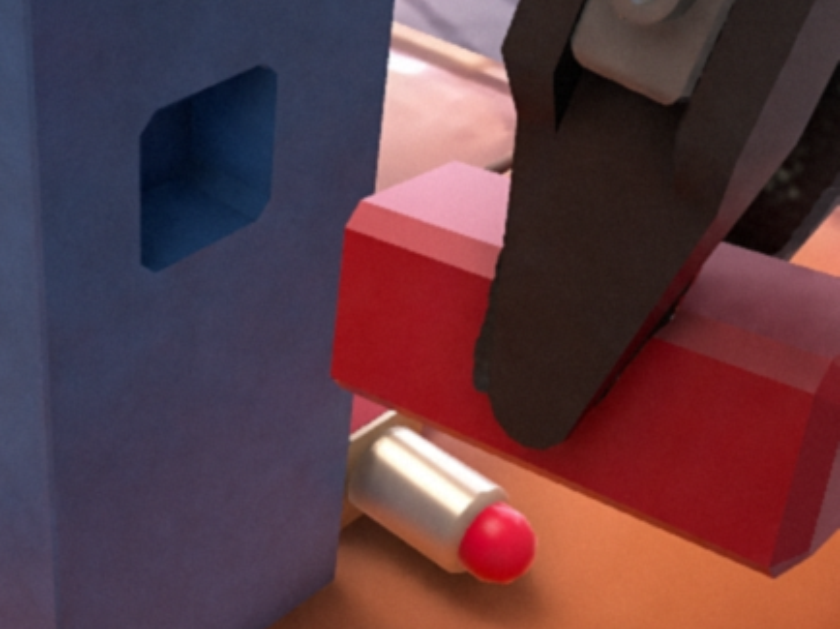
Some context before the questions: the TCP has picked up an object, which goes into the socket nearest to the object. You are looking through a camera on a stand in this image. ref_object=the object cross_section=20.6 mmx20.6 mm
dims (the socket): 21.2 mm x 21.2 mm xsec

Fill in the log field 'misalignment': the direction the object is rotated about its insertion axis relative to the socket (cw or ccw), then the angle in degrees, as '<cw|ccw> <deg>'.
cw 8.5

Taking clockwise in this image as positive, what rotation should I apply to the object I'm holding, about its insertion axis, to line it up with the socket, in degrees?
-8.5°

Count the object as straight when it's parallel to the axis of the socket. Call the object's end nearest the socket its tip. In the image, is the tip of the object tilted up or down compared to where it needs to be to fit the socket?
down

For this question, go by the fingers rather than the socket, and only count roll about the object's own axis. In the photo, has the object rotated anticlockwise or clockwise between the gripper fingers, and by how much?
It has rotated 6.6° anticlockwise between the fingers.

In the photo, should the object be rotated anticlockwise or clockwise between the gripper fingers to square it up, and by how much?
It should be rotated 6.6° clockwise between the fingers.

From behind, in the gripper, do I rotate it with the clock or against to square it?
with
